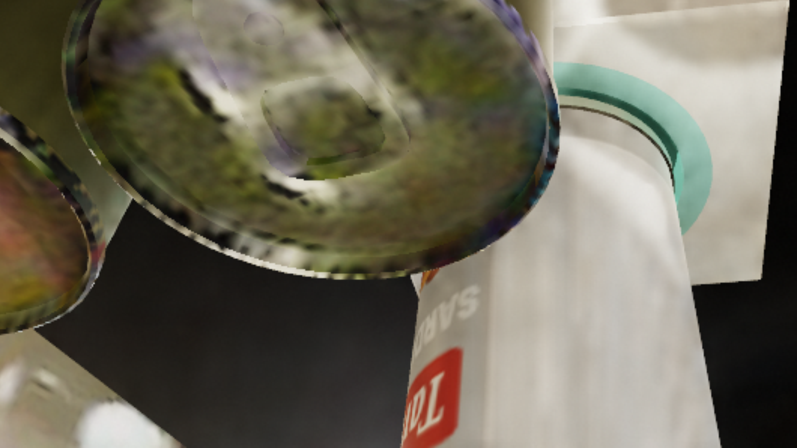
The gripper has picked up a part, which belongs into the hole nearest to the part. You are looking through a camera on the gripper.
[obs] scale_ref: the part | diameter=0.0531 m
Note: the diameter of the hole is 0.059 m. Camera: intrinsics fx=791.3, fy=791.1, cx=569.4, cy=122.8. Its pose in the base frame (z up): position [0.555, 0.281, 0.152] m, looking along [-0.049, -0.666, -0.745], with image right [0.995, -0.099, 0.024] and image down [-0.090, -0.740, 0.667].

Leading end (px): [552, 187]
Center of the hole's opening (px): [555, 187]
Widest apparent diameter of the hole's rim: 258 px
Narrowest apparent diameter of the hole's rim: 179 px
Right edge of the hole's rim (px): [683, 185]
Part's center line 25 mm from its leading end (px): [555, 280]
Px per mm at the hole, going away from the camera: 3.0
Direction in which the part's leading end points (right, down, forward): [-0.04, -0.67, 0.74]
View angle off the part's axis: 47°
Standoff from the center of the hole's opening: 5.4 mm
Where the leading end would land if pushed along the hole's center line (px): [552, 170]

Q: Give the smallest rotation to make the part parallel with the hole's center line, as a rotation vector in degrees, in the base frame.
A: [0, -1, 0]

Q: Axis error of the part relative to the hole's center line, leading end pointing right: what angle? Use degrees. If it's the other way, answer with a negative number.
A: -1

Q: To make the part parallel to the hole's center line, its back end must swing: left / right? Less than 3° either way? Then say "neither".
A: neither

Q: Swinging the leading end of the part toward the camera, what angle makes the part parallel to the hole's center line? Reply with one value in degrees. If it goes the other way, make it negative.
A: 0

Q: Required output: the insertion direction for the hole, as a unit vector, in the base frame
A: [0.00, 0.00, -1.00]

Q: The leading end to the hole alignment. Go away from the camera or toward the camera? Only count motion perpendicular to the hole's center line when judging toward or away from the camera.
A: Away

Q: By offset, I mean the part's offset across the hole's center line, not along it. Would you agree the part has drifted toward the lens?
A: Yes

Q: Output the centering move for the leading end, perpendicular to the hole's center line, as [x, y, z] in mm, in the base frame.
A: [0.0, -5.5, 0.0]
